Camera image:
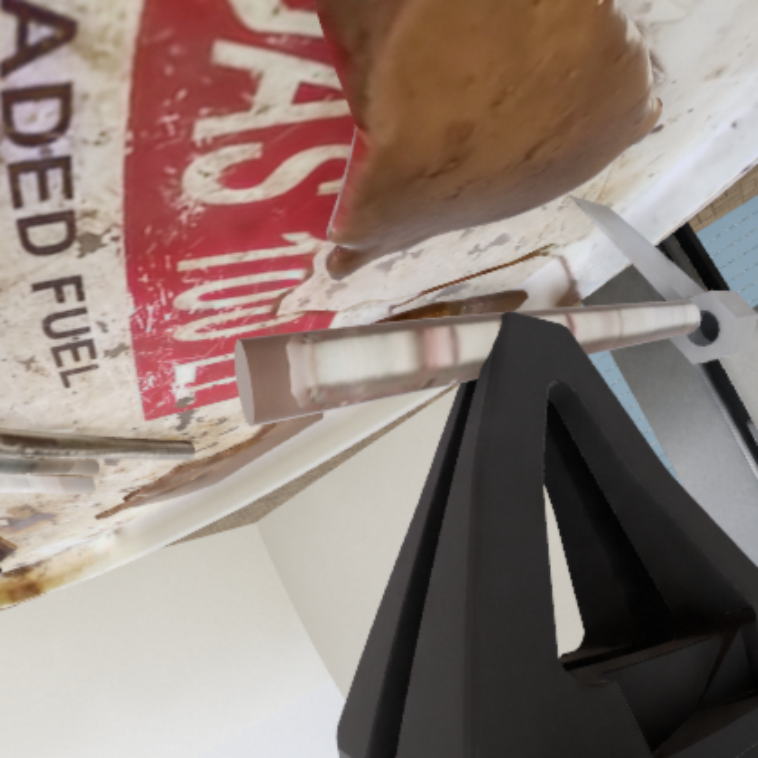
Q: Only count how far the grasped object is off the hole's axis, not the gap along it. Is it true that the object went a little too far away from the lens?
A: Yes

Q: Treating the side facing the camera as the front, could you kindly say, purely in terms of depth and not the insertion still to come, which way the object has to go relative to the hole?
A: Toward the front

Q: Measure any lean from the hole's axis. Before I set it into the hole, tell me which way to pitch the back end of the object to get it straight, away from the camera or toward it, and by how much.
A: Toward the camera by 13°

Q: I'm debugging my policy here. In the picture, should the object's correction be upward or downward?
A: Downward
